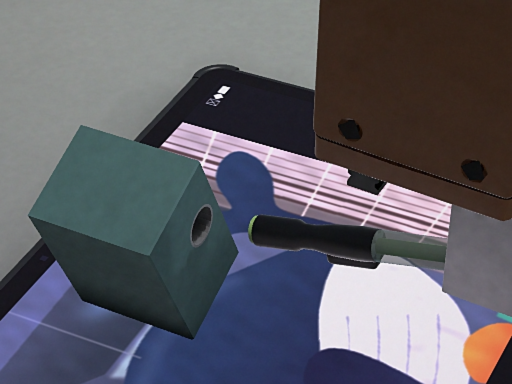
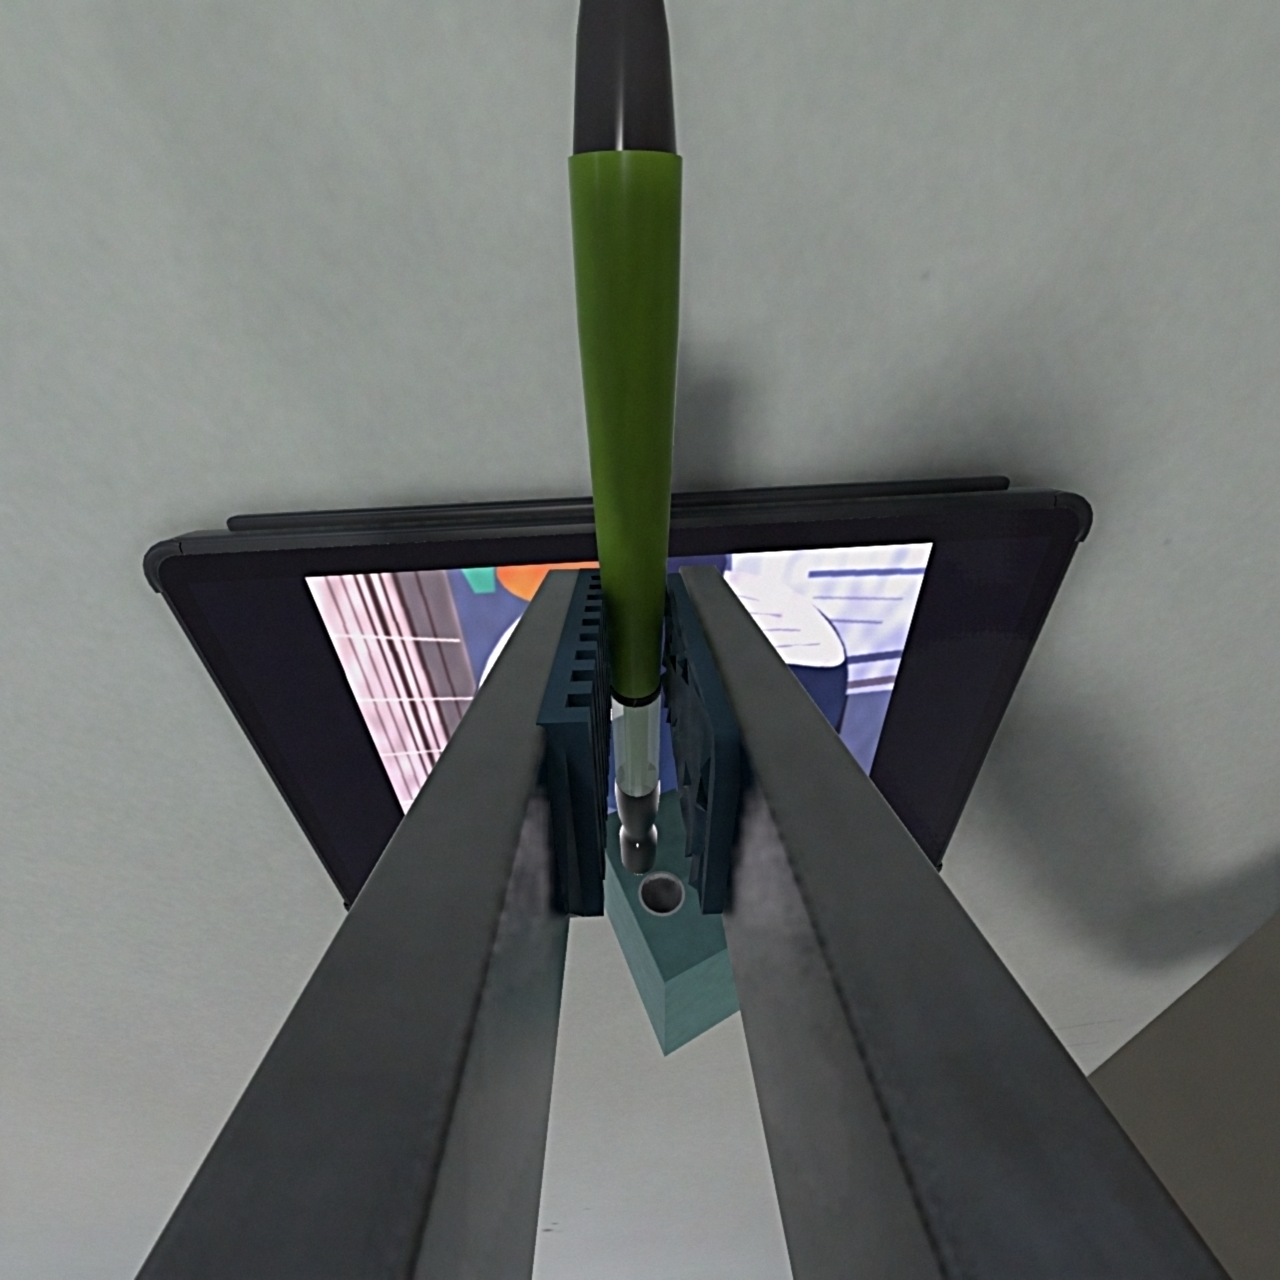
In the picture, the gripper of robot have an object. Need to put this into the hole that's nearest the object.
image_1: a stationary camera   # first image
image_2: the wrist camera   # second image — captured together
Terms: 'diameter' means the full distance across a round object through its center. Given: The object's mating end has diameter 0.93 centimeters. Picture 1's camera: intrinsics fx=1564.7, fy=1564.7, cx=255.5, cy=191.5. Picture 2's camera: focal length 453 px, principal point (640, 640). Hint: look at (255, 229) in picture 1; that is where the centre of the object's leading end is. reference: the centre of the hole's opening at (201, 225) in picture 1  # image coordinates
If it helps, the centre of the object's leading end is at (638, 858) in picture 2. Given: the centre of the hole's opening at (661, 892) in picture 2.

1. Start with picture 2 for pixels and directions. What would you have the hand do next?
Tilt the object's rear end 13° farther from the camera, pivoting on its leading end. Shift the object 6.2 mm right. Then push it straight in.
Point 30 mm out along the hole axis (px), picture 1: (292, 255)
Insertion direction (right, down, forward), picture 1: [-0.88, -0.27, 0.38]
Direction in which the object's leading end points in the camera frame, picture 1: [-0.85, -0.10, 0.51]
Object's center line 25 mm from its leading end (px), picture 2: (637, 812)
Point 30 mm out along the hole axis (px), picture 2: (661, 821)
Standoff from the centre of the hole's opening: 14.7 mm
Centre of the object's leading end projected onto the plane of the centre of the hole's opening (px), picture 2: (640, 891)
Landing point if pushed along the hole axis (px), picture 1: (211, 215)
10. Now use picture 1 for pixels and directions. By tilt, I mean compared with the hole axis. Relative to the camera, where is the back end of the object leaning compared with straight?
Toward the camera
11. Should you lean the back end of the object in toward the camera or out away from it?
away
